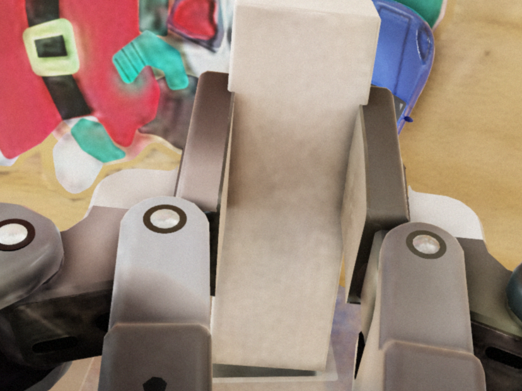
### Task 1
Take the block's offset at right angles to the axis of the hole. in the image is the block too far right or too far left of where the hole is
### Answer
too far right
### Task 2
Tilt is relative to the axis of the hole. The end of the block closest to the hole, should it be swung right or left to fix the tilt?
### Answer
It should be swung right.
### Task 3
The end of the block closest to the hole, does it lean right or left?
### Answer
It leans left.
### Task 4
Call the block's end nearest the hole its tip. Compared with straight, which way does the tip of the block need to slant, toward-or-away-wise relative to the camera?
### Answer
Toward the camera
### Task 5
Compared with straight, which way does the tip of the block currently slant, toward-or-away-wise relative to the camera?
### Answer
Away from the camera
